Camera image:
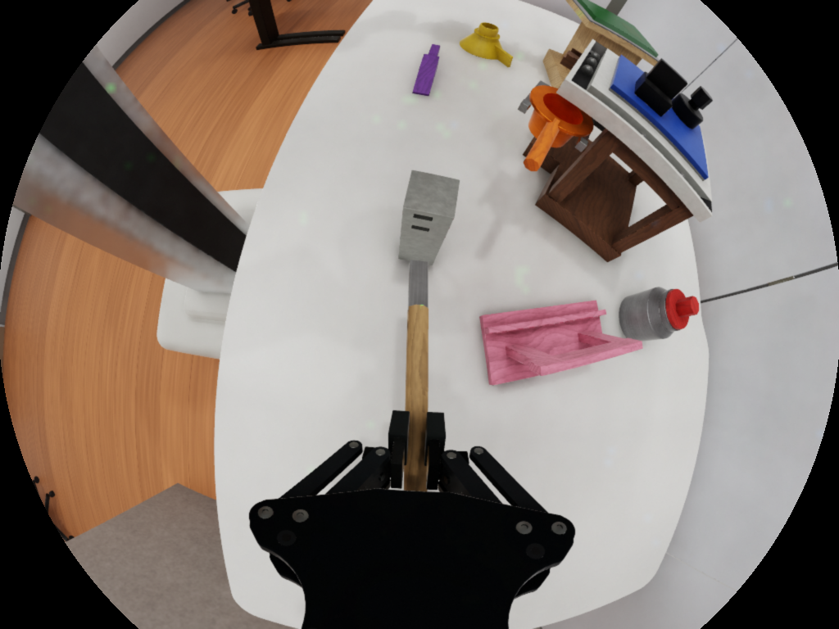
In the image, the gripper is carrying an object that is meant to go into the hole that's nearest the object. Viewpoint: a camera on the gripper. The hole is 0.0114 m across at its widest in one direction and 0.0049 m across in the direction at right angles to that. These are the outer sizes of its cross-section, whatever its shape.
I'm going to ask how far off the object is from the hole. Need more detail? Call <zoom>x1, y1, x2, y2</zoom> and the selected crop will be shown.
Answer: <zoom>360, 180, 530, 350</zoom>
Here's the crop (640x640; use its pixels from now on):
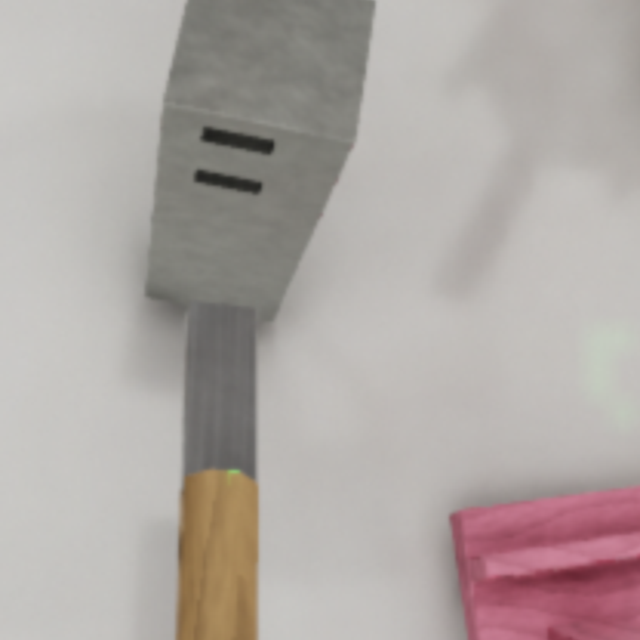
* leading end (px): (221, 309)
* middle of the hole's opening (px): (237, 140)
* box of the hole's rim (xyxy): [200, 126, 275, 155]
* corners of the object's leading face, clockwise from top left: (189, 299), (257, 306), (252, 319), (185, 312)
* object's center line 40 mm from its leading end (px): (217, 568)
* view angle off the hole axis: 62°
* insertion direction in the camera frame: [0.17, -0.97, 0.16]
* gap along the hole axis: 28 mm
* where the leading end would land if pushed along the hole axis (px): (252, 141)
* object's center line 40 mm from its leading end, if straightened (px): (172, 578)

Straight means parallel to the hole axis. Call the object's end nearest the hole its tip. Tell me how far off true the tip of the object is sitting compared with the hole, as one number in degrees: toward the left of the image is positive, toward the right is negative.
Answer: 8°

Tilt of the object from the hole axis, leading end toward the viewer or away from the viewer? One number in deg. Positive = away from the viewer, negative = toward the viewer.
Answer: 14

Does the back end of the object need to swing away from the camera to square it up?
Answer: Yes
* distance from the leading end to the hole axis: 2 mm
